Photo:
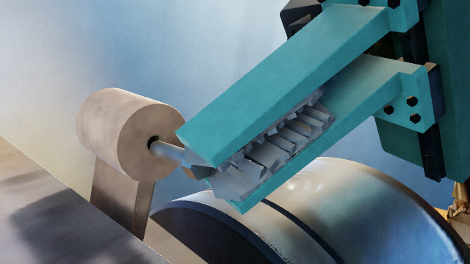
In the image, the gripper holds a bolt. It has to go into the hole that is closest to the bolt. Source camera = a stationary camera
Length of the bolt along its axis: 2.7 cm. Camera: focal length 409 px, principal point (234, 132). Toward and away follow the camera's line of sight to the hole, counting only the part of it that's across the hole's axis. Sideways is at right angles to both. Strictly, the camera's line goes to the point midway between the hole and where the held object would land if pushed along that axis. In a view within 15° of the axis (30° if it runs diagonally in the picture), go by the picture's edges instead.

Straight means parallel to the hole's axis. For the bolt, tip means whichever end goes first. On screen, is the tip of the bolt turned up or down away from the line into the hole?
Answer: down
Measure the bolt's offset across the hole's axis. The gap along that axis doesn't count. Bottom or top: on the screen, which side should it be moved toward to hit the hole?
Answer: top
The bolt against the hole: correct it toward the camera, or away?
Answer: away
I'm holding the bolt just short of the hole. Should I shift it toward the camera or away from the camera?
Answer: I should shift it away from the camera.
